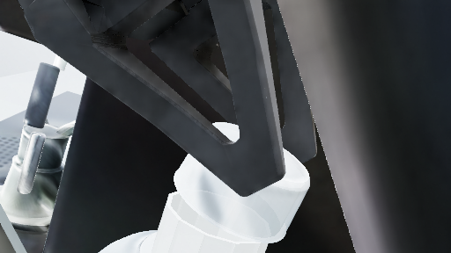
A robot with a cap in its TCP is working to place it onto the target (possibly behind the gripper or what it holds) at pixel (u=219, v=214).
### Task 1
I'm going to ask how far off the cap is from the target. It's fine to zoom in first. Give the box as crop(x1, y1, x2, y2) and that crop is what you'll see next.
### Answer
crop(110, 33, 330, 253)
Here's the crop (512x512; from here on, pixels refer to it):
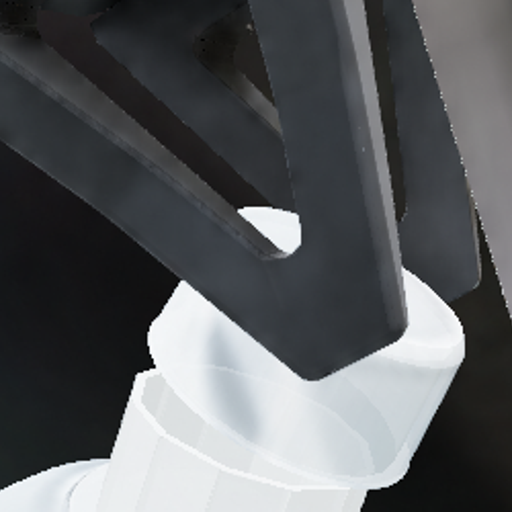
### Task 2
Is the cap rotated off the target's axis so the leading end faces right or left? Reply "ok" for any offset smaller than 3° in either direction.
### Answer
Left
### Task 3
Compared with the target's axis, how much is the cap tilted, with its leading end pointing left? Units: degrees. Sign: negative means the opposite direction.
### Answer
9.0
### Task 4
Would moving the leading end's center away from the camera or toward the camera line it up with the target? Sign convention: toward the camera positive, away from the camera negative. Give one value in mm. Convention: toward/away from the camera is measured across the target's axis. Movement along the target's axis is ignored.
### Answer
5.0
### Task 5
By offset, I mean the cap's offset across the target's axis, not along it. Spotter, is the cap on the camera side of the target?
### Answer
No
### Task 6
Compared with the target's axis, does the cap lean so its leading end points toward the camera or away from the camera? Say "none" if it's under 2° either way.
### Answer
Away
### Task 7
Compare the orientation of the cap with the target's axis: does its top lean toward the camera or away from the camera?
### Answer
Toward
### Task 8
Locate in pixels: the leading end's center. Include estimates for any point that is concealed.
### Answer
[281, 391]
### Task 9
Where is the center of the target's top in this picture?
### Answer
[254, 421]
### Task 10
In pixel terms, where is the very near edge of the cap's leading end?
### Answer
[258, 456]
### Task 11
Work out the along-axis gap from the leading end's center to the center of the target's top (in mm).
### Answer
3.7 mm
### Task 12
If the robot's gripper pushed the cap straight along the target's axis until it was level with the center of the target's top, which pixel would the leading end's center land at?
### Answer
[274, 414]
